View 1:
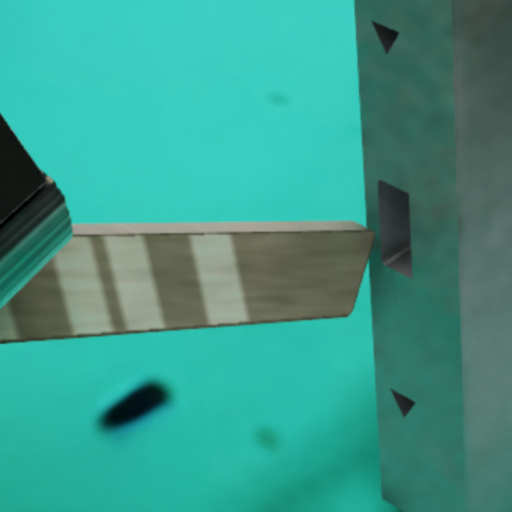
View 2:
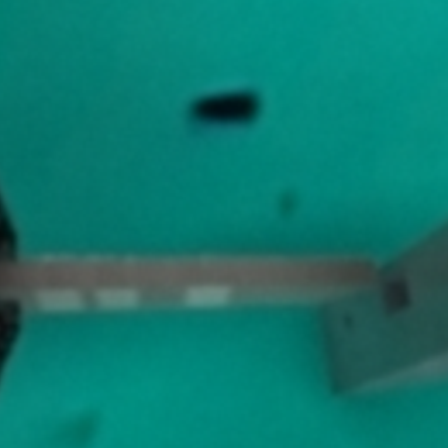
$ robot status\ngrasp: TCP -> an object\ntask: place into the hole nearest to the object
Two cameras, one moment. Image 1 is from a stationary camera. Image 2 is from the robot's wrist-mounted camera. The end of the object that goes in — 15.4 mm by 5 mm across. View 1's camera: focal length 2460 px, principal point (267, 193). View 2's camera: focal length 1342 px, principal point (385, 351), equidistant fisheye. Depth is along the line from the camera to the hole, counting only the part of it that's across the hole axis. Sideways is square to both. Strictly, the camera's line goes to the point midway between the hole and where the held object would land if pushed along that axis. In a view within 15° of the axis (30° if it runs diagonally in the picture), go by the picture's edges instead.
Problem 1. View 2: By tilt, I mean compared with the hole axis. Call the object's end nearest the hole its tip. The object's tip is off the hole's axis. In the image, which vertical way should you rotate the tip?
Up
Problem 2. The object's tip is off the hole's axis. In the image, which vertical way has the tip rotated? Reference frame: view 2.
Down
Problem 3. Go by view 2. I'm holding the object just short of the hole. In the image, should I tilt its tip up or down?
Up
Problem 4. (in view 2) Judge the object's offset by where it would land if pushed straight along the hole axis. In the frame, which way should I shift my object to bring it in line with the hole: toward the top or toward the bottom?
bottom
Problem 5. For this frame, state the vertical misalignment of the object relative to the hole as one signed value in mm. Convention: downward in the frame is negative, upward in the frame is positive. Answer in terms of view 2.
+4 mm
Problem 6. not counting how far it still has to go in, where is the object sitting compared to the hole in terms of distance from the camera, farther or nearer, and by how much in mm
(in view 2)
farther, 7 mm
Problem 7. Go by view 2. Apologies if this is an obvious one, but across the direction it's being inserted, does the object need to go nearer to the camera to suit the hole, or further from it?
nearer
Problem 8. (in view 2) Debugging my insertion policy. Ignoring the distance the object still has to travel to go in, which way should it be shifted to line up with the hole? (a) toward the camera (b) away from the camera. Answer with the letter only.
a
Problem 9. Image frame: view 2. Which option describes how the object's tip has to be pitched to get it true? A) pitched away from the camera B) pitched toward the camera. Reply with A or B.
B
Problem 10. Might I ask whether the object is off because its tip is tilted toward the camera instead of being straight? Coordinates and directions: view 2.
No
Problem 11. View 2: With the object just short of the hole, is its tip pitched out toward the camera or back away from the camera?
Back away from the camera
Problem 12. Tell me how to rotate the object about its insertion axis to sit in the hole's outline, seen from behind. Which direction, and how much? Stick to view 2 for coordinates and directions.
Clockwise, 2 degrees
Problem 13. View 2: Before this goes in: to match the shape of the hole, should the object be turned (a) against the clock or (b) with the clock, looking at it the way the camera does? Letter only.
b
